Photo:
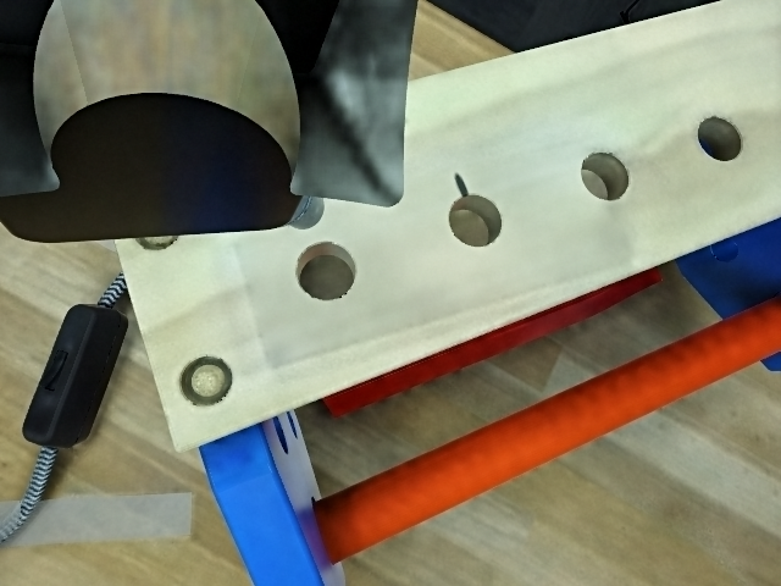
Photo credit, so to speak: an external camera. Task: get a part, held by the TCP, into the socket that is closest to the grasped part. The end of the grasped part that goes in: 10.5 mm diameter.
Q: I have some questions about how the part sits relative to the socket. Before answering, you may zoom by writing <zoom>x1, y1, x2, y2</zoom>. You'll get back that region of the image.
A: <zoom>240, 180, 400, 340</zoom>
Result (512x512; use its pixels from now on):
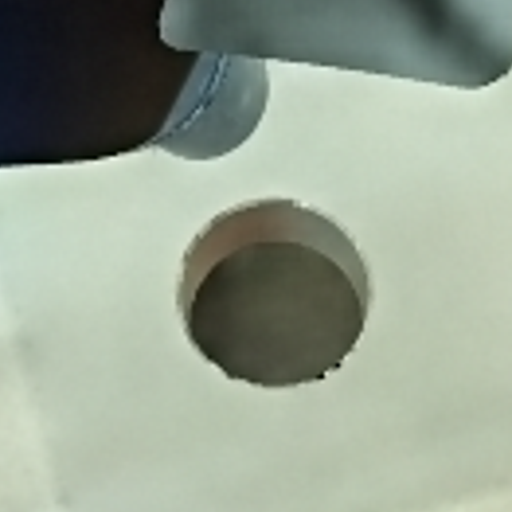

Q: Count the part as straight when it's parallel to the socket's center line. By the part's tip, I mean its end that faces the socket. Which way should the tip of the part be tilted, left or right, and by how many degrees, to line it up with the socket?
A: Left, 24.6 degrees

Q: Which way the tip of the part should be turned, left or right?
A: It should be turned to the left.

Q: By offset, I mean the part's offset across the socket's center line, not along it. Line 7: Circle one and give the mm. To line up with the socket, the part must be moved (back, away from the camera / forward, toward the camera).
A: Forward, toward the camera, 3.4 mm

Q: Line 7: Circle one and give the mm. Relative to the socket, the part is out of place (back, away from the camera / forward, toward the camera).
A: Back, away from the camera, 3.4 mm

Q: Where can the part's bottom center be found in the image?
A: [210, 96]

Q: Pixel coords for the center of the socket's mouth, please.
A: [275, 292]

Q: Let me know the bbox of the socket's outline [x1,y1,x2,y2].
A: [180, 202, 369, 384]

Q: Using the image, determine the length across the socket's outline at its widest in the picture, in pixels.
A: 190 px

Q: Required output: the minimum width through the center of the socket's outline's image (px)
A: 181 px

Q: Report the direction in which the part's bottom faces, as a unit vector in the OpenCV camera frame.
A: [0.29, 0.12, 0.95]

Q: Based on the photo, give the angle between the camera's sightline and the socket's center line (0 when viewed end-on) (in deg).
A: 14.6°

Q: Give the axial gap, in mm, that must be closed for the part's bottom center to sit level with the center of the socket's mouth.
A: Can't tell exactly when looking along the axis: roughly 23 to 35 mm. A look from the side would help.

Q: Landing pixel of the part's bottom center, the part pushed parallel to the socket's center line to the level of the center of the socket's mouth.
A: [231, 252]

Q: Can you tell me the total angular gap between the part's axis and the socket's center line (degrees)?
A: 24.6°
